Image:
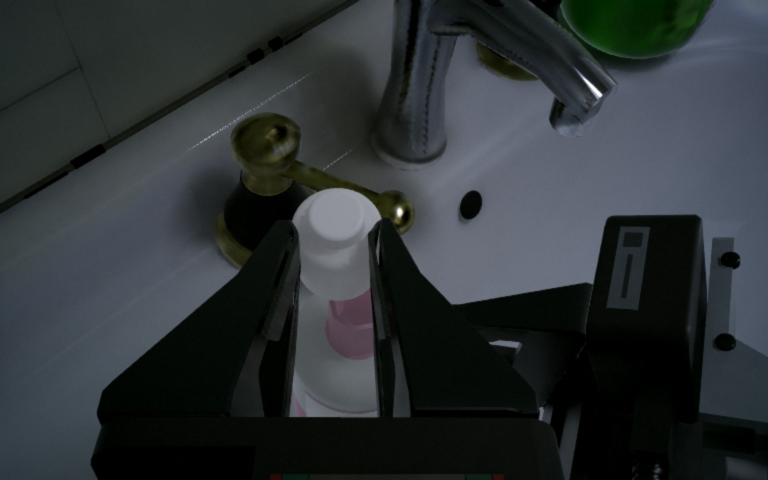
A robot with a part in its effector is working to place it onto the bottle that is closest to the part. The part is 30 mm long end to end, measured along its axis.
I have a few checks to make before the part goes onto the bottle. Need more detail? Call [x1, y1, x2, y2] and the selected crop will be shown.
[170, 120, 410, 360]
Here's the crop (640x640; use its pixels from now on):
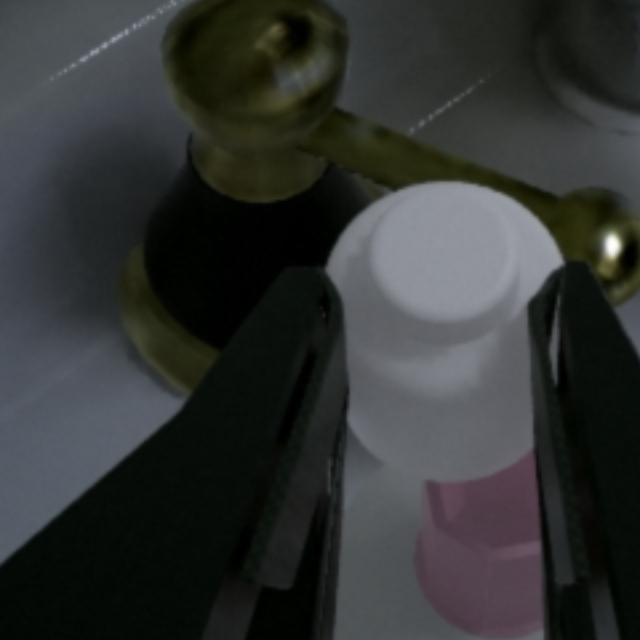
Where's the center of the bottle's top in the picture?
(506, 485)
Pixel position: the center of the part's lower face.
(450, 376)
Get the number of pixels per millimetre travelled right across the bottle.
9.2
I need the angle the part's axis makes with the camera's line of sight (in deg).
23°
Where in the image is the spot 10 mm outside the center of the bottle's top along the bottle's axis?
(510, 442)
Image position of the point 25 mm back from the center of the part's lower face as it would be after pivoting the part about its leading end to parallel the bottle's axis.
(455, 244)
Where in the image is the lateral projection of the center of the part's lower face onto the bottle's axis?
(511, 439)
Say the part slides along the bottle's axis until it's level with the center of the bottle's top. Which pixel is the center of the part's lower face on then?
(449, 424)
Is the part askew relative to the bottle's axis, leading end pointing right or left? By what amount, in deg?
right, 2°
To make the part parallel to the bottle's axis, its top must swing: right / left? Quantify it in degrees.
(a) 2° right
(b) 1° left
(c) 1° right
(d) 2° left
a
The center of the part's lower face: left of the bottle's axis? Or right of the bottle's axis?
left
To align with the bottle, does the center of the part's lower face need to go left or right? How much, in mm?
right, 6.7 mm
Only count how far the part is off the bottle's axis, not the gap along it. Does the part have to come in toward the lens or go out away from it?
in
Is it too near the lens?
No
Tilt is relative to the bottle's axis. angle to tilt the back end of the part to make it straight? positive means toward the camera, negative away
-7°
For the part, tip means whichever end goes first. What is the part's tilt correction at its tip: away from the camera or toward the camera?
The tip needs 7° toward the camera.
